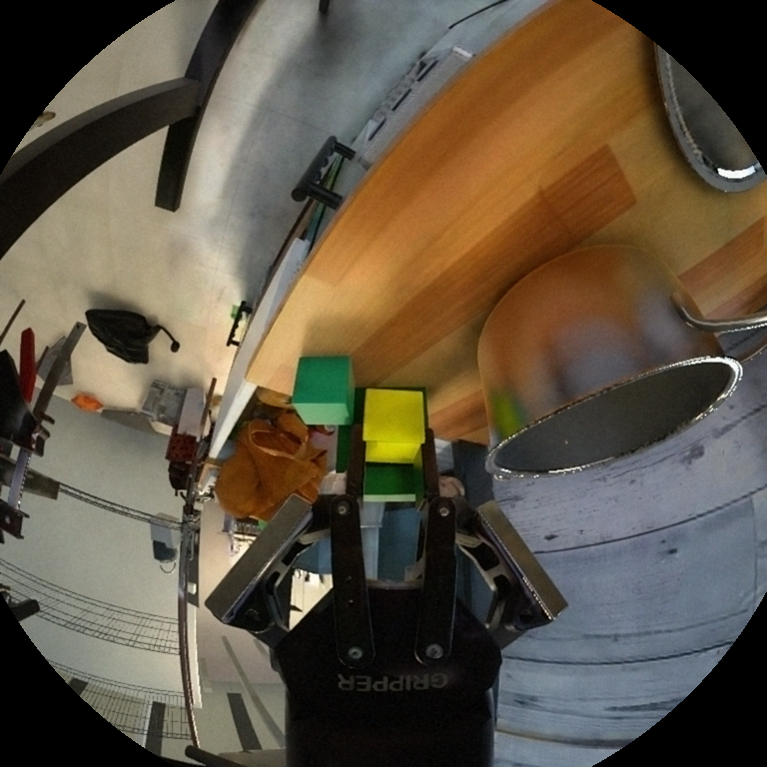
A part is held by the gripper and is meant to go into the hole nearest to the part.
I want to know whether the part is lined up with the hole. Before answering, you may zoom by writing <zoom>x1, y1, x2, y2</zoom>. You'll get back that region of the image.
<zoom>350, 400, 450, 500</zoom>
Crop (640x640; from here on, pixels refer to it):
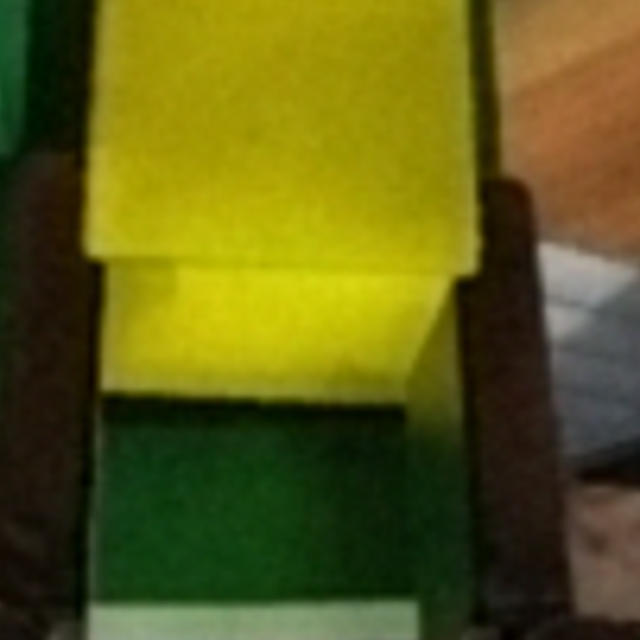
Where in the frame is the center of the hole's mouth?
(254, 264)
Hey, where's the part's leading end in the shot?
(251, 246)
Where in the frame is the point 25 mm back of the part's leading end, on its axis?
(279, 114)
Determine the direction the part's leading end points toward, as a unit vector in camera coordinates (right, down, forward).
[-0.07, 0.57, 0.82]
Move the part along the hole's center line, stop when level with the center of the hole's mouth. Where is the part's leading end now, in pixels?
(251, 271)
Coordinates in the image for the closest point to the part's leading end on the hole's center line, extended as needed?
(255, 240)
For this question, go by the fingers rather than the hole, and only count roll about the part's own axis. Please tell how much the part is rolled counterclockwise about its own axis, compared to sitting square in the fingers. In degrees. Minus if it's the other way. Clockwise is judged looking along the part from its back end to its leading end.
0
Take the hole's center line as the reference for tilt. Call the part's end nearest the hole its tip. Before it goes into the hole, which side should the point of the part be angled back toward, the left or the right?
It should be angled back toward the right.
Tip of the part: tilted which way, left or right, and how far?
5° to the left
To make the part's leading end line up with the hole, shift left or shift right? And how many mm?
right, 0.3 mm
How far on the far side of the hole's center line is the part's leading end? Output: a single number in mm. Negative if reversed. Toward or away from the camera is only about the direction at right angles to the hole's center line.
-0.6
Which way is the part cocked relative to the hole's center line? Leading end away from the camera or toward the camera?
toward
